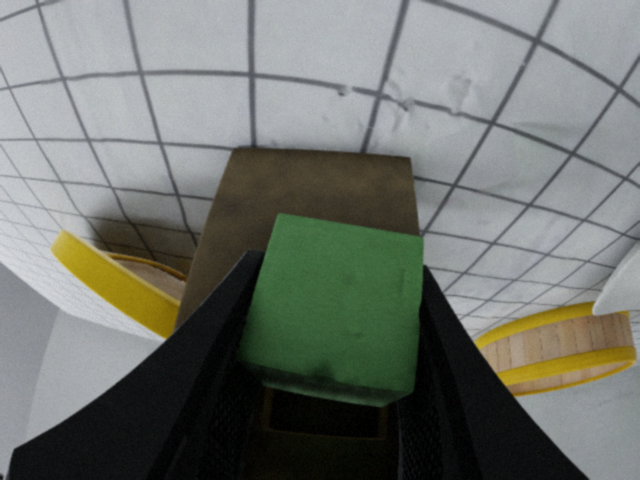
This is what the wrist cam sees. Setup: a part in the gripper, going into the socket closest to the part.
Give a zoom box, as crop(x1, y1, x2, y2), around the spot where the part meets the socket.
crop(160, 120, 520, 480)
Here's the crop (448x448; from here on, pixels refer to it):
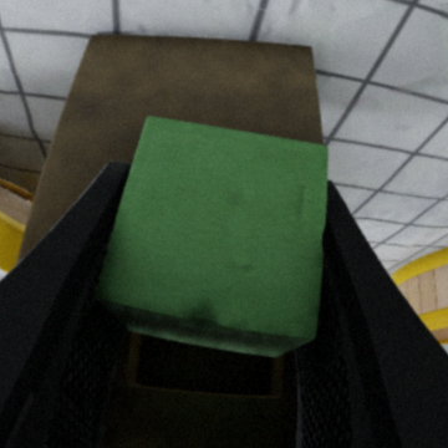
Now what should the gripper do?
Turn the part 5.5° anticlockwise, as seen from its tail end. Shift the part 2 mm to the left and 10 mm toward the bottom of the picture. Then slide it straight in.
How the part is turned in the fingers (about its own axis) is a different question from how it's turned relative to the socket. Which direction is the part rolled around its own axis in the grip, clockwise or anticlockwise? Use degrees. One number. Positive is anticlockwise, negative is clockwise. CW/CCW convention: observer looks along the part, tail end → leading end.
-5.0
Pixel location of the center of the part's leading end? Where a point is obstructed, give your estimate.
[216, 273]
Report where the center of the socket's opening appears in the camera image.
[209, 317]
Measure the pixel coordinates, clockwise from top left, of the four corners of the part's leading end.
[162, 196], [293, 217], [277, 357], [128, 331]
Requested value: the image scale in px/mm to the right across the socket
4.4
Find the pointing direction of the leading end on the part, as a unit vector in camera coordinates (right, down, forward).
[0.00, 0.56, 0.83]
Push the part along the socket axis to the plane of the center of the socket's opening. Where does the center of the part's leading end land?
[216, 273]
